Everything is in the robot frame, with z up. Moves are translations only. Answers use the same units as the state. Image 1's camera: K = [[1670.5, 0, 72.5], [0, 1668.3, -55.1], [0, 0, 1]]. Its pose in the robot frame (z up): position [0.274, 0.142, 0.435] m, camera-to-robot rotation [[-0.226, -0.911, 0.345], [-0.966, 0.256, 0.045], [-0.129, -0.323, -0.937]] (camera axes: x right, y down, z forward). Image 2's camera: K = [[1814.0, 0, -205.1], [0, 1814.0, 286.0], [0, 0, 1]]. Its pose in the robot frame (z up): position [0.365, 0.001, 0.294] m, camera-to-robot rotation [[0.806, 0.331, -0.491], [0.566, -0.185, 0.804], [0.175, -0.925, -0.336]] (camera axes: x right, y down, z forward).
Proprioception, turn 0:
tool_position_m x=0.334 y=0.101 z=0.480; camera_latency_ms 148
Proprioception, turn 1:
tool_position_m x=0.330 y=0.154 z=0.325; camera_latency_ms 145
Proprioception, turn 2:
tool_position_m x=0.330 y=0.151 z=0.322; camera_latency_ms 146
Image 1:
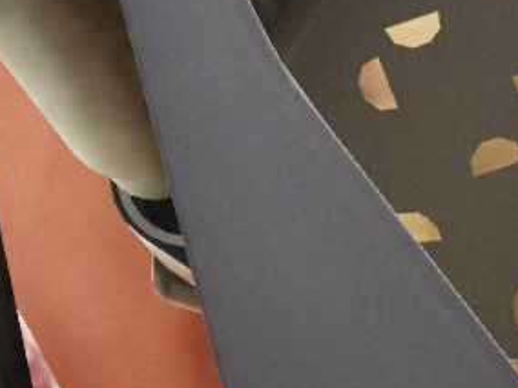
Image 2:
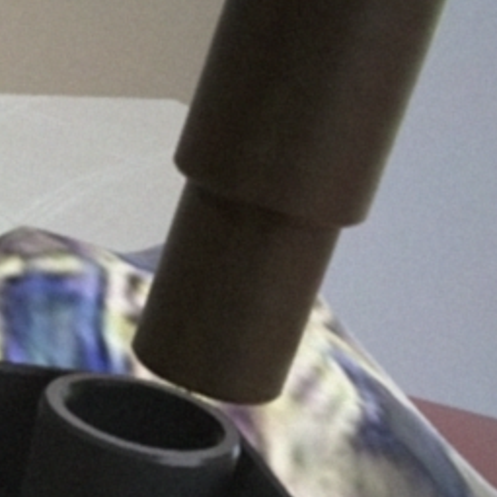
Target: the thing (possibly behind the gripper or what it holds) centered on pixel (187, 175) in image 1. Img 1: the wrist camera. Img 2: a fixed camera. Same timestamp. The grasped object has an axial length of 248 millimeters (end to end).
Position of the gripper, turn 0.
x=0.334 y=0.101 z=0.480
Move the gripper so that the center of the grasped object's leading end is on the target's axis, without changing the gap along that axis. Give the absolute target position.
x=0.326 y=0.148 z=0.322
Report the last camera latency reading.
146 ms
